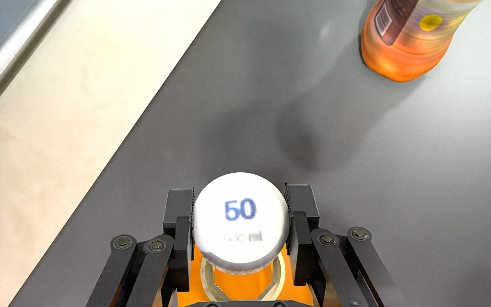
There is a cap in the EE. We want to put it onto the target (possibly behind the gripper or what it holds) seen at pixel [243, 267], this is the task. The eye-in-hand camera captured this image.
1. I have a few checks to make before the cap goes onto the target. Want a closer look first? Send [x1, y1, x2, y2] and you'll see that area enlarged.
[120, 97, 330, 307]
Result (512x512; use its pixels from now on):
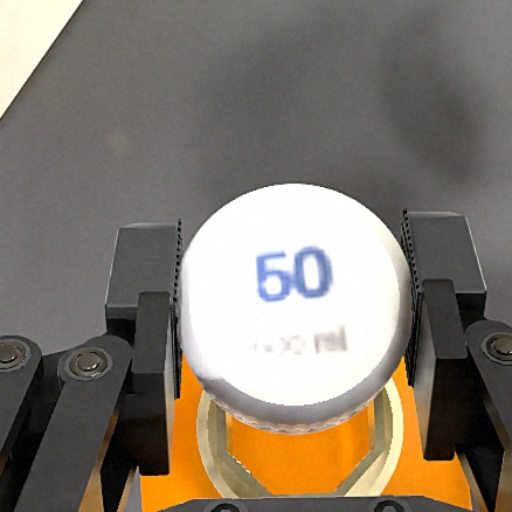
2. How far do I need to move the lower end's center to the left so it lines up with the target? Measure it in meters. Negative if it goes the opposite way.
-0.0011
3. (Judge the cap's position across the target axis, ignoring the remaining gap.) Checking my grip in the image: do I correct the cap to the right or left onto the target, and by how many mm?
Right, 1.1 mm
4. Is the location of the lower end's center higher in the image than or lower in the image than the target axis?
higher
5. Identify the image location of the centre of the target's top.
(300, 416)
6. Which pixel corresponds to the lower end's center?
(293, 321)
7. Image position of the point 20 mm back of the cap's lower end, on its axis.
(294, 298)
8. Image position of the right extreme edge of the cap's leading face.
(403, 321)
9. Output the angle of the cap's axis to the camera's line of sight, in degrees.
8°
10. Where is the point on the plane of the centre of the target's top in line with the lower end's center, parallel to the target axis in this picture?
(293, 326)
